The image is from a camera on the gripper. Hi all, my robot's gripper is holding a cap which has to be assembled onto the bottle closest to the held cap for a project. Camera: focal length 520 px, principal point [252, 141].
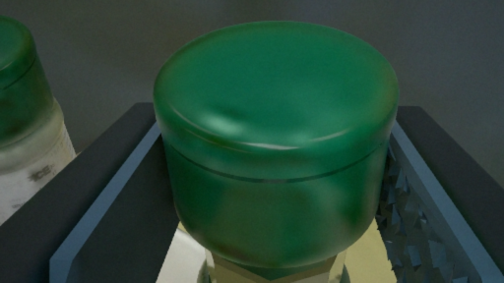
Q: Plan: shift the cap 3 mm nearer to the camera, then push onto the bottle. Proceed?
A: No. That move goes the wrong way. Swing the cap's back end 6.1° nearer to the camera, pivoting on its leading end. Move the cap 3 mm further from the camera. Then push it straight on.

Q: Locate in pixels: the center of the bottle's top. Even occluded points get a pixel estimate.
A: [274, 220]

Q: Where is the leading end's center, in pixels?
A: [275, 187]

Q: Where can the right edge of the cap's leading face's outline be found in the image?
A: [377, 188]

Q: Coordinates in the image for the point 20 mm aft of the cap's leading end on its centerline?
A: [274, 89]

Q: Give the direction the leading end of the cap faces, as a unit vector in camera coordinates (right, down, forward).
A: [0.03, 0.78, 0.63]

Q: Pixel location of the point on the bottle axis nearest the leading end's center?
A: [275, 176]

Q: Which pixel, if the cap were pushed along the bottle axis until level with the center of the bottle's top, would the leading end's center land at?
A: [274, 231]
